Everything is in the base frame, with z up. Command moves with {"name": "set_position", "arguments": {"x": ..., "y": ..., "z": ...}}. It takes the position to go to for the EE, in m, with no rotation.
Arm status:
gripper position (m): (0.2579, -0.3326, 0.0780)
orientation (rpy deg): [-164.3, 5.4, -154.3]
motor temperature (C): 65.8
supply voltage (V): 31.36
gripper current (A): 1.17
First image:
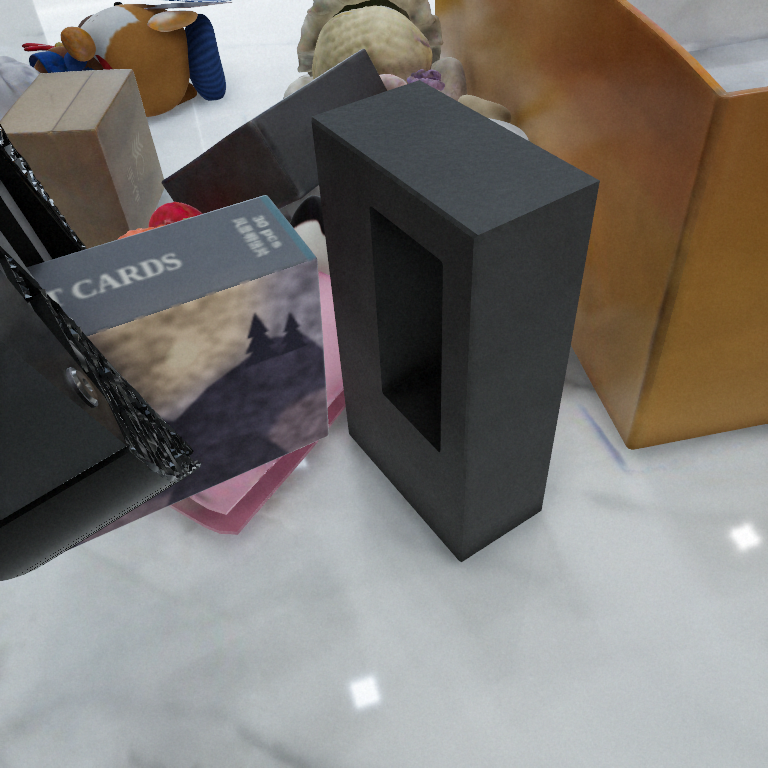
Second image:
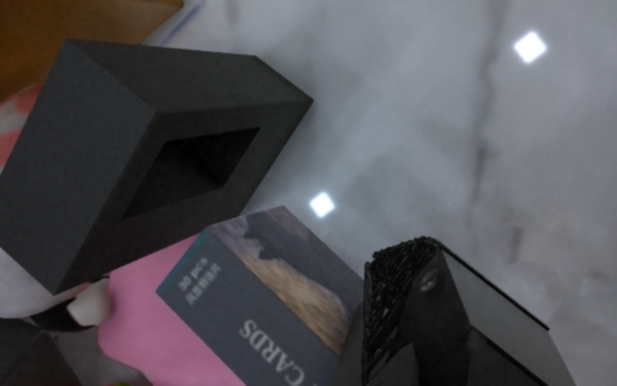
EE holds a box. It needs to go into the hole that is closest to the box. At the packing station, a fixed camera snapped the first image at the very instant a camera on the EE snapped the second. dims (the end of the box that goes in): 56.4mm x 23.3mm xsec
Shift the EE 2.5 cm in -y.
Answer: {"name": "set_position", "arguments": {"x": 0.2579, "y": -0.3576, "z": 0.0780}}
